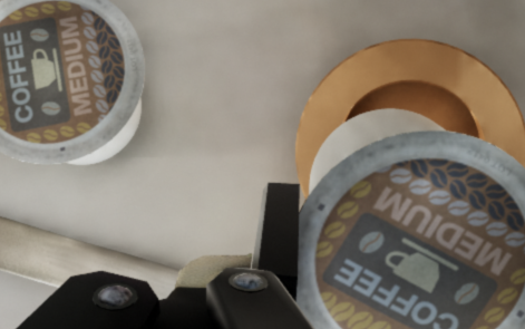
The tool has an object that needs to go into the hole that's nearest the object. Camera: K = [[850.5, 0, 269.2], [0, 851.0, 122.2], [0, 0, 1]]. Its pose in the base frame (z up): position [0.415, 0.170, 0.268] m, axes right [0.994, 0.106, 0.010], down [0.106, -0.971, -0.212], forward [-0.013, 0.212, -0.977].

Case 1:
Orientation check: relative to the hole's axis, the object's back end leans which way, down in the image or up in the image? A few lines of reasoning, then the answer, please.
Leading end at (386,182)
30 mm back along its center line: (409,231)
If it were straight, that would be at (383,205)
The difference has a component of 26.1 px down in the image
At about 4.89 px/mm, that's 26.1 / 4.89 = 5.3 mm
Its back end leans asin(5.3 / 30) = 10° that way, so its leading end points up in the image
Final answer: Down
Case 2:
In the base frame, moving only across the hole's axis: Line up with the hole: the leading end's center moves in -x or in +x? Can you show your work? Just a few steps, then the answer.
Move right ≈ 5.6 mm, along [0.99, 0.06, 0.16]
Move down in the image ≈ -2.5 mm, along [0.10, -0.95, -0.29]
x: 5.6 × 0.99 + -2.5 × 0.1 = 5.3 mm
Final answer: +x
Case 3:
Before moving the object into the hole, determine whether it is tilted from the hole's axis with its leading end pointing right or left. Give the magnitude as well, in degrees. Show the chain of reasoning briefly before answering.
Leading end at (386,182)
30 mm back along its center line: (409,231)
If it were straight, that would be at (383,205)
The difference has a component of 26.6 px right
At about 5.01 px/mm, that's 26.6 / 5.01 = 5.3 mm
Its back end leans asin(5.3 / 30) = 10° that way, so its leading end points left
Final answer: Left, 10°
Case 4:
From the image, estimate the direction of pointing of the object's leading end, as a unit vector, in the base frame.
[-0.06, 0.45, -0.89]
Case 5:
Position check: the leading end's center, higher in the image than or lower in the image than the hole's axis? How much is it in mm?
Lower, 2.5 mm
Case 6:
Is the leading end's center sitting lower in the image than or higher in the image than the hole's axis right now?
Lower
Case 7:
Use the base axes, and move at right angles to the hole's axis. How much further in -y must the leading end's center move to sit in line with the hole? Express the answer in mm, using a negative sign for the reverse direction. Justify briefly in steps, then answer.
Move right ≈ 5.6 mm, along [0.99, 0.06, 0.16]
Move down in the image ≈ -2.5 mm, along [0.10, -0.95, -0.29]
y: 5.6 × 0.06 + -2.5 × -0.95 = 2.7 mm
Final answer: -2.7
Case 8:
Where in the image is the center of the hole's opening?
(409,154)
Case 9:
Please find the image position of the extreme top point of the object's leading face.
(389,107)
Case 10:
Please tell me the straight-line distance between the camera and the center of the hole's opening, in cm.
23.8 cm
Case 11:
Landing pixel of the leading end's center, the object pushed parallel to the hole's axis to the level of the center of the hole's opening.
(389,163)
